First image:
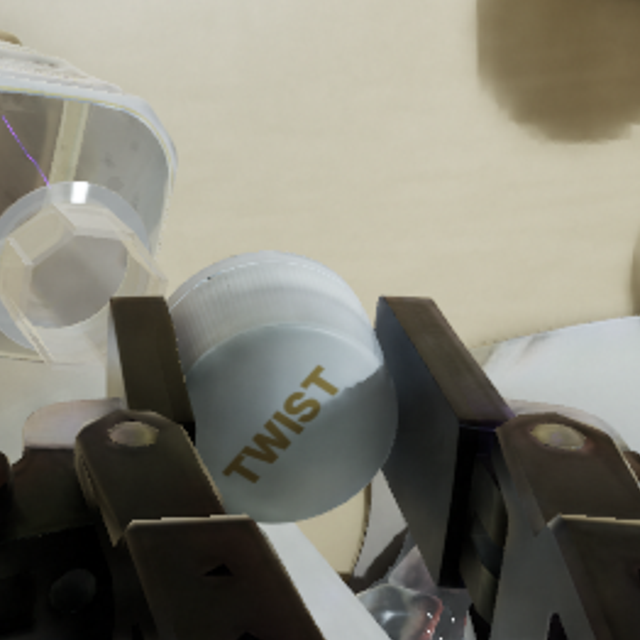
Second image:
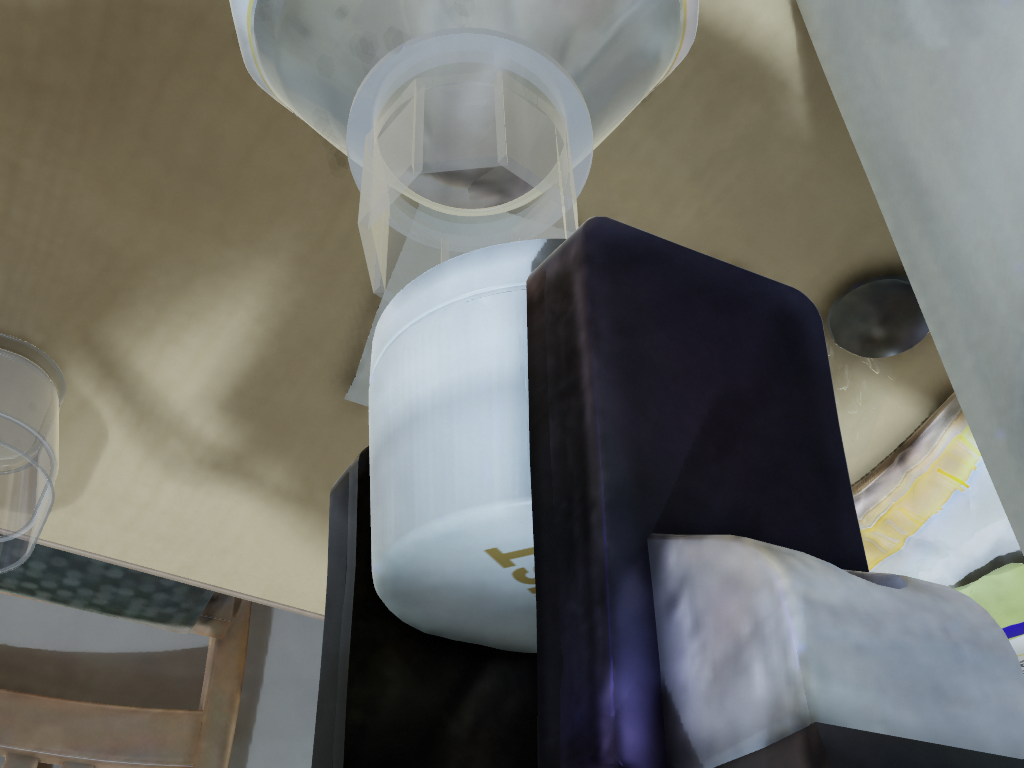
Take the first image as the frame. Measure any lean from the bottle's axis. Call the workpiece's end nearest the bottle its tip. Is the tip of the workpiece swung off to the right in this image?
Yes.

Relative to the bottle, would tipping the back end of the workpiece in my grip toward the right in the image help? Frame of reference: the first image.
Yes

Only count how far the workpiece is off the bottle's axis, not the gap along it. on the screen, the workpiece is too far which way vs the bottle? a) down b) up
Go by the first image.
b

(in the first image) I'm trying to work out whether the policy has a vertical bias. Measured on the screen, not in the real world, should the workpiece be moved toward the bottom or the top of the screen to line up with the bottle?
Bottom

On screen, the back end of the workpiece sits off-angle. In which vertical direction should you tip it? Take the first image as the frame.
Up

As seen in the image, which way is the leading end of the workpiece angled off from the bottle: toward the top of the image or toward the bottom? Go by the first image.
top

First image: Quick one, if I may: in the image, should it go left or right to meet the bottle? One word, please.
left

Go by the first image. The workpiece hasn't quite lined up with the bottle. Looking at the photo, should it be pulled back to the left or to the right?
It should be pulled back to the left.

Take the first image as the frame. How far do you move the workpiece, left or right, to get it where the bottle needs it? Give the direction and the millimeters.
16 mm left
